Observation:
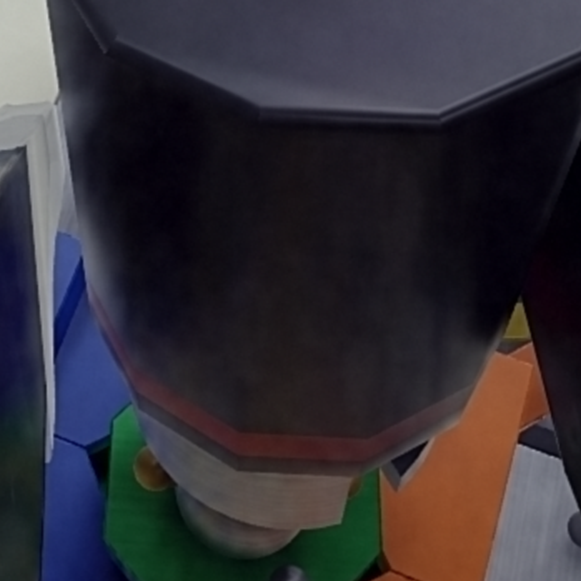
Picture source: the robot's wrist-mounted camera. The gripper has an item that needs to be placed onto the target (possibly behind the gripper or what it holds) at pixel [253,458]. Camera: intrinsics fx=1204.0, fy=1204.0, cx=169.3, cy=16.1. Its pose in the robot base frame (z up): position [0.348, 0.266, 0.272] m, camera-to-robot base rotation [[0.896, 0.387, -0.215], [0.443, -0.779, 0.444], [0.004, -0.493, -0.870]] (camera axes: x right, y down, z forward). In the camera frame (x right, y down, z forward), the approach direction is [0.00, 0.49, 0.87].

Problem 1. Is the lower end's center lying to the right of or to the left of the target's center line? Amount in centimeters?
0.28 cm right
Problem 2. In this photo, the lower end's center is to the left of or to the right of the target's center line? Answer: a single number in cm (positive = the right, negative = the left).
0.28
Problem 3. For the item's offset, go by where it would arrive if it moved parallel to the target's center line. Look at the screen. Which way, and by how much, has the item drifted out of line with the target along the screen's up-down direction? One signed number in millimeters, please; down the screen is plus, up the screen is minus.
-6.9 mm
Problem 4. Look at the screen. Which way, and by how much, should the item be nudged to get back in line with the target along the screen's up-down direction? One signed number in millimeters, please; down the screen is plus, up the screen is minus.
+6.9 mm
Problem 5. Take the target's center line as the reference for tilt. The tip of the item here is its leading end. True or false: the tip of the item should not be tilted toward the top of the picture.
False
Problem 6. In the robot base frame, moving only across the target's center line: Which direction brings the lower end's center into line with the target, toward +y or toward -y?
-y
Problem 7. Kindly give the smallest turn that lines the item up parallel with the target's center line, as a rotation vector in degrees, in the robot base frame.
[11, 7, 0]
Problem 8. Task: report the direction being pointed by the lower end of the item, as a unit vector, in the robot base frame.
[0.12, -0.18, -0.98]
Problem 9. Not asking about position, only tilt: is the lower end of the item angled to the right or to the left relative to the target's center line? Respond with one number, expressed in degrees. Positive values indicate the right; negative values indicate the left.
1
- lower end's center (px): (284, 370)
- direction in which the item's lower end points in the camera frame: [0.02, 0.67, 0.74]
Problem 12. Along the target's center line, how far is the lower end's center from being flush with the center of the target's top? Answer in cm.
Hard to tell from nearly end-on: about 0.30 to 1.70 cm. A look from the side would settle it.
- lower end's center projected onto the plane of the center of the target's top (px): (278, 385)
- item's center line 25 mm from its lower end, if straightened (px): (312, 294)
